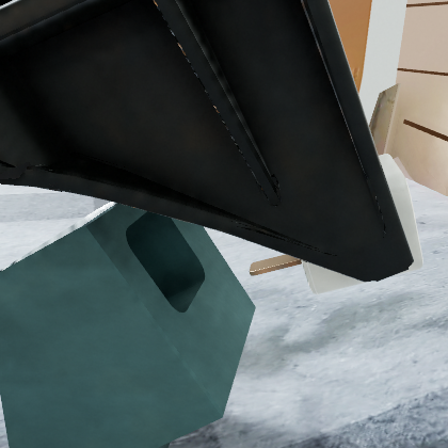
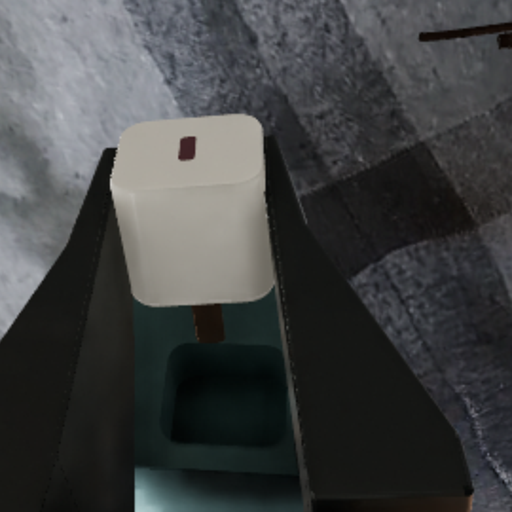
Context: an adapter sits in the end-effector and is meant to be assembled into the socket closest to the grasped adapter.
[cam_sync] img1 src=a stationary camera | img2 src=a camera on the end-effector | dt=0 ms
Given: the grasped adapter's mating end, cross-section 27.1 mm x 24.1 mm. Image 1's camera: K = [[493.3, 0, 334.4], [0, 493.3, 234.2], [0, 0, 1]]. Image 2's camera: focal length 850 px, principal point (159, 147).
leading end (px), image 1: (242, 249)
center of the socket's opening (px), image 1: (169, 256)
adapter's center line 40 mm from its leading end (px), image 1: (388, 212)
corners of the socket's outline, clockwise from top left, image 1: (119, 233), (159, 201), (208, 273), (181, 319)
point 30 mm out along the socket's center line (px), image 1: (267, 204)
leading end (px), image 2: (212, 320)
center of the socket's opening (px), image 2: (224, 392)
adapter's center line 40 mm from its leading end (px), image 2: (190, 169)
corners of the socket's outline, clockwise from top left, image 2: (169, 342), (288, 345), (286, 448), (157, 442)
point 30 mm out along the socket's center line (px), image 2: (212, 319)
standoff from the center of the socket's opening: 17.4 mm
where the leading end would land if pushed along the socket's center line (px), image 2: (219, 361)
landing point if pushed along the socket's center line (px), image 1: (188, 277)
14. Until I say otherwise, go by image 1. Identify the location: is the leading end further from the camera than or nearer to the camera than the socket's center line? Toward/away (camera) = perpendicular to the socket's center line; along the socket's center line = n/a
further
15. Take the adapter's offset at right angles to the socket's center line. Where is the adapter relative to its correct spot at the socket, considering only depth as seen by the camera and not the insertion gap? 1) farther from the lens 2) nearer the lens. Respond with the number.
1
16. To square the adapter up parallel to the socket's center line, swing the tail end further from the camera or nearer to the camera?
nearer
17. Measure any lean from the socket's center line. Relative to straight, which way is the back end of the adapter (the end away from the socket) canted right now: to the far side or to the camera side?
Far side
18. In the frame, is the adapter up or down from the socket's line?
It's down from the line in the frame.
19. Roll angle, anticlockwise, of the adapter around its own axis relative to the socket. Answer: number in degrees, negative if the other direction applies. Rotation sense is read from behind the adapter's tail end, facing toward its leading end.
4
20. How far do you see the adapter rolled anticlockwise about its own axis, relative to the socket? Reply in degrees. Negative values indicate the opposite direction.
4
